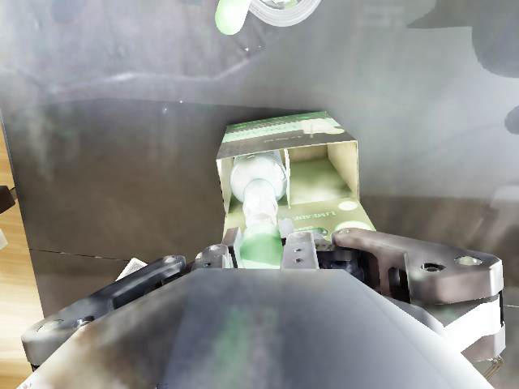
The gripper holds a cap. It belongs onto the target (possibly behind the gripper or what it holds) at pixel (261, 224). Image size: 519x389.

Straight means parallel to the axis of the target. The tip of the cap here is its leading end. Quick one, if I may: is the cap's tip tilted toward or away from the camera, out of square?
Away

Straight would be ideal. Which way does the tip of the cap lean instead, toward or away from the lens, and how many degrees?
Away from the lens, 18°
